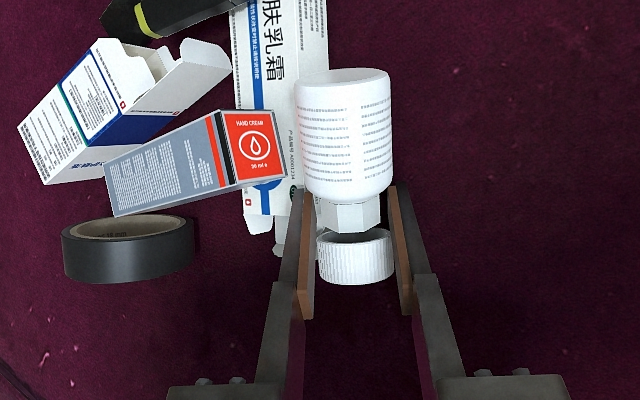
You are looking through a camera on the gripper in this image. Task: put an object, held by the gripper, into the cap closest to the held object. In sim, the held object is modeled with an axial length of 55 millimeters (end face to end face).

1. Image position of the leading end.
[351, 218]
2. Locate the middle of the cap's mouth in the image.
[354, 234]
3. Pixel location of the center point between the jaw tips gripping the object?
[350, 202]
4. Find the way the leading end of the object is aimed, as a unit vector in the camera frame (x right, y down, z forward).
[0.10, 0.90, 0.42]
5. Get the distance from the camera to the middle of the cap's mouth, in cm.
16.8 cm
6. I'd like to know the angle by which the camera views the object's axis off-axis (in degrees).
62°
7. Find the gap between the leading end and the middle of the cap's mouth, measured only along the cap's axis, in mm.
5.7 mm
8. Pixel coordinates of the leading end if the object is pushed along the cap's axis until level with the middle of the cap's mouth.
[352, 232]
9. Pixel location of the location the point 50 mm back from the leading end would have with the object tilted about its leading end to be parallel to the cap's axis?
[341, 89]
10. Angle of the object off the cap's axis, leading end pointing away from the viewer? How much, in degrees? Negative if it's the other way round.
17
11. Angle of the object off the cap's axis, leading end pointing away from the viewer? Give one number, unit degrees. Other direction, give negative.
17
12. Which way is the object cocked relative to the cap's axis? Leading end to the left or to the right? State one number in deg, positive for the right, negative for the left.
0
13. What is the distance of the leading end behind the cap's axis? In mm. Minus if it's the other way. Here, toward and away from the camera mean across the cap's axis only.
4.2
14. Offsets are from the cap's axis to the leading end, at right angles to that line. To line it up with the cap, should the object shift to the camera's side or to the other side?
the camera's side
